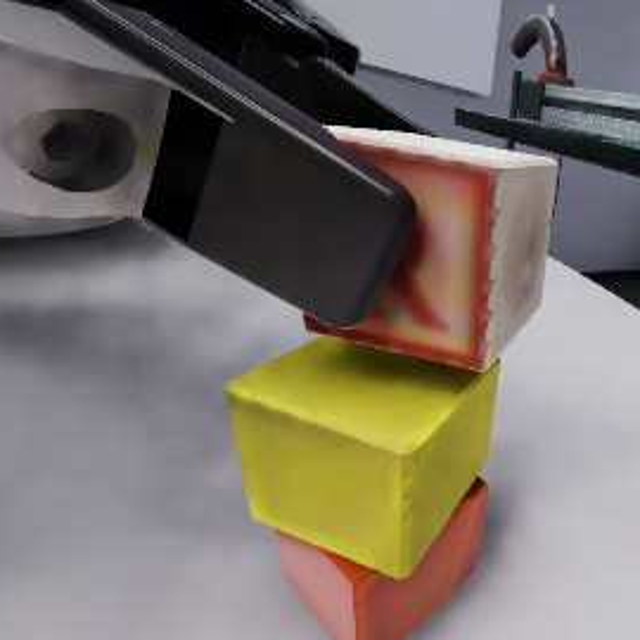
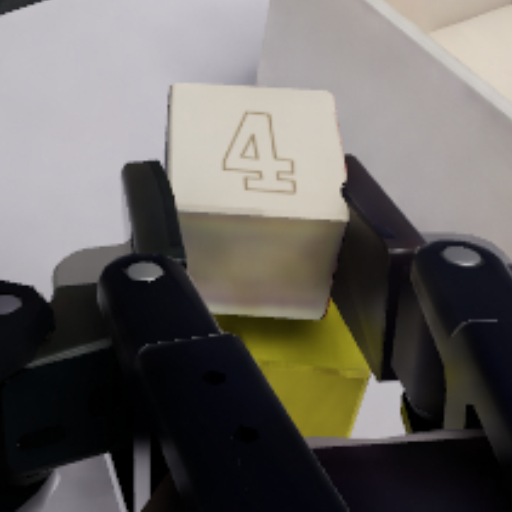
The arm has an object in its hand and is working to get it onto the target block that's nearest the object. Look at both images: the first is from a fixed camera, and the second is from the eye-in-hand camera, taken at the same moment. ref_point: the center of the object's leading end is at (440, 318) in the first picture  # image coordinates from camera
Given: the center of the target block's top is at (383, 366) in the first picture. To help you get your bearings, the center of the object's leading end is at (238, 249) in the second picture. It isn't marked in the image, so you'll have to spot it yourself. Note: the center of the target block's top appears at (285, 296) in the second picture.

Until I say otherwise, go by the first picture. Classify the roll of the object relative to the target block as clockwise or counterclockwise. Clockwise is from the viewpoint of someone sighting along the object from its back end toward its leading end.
counterclockwise

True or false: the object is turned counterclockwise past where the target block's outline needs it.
True

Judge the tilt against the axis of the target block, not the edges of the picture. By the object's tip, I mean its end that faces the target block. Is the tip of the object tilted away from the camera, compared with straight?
No

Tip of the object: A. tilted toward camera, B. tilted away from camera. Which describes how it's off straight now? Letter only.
A

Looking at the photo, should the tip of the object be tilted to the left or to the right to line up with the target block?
To the left.

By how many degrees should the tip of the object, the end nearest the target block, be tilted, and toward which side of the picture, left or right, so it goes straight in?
2° to the left

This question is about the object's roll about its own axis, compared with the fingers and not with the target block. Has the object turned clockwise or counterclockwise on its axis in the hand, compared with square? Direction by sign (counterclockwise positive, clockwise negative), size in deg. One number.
-7

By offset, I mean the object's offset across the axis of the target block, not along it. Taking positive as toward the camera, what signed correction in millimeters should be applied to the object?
+5.5 mm
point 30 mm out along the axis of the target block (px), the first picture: (381, 178)
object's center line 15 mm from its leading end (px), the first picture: (440, 234)
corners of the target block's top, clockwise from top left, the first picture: (214, 382), (367, 310), (505, 354), (409, 453)
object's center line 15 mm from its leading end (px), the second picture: (247, 196)
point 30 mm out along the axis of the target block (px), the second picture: (309, 184)
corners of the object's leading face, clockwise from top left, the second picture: (162, 184), (309, 192), (326, 323), (158, 313)
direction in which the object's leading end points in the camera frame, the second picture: [-0.01, 0.76, 0.65]
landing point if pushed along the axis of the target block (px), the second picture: (235, 271)
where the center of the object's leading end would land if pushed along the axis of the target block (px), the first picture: (438, 349)

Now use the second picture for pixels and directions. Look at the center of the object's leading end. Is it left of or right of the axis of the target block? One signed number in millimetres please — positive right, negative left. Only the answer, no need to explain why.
-10.0
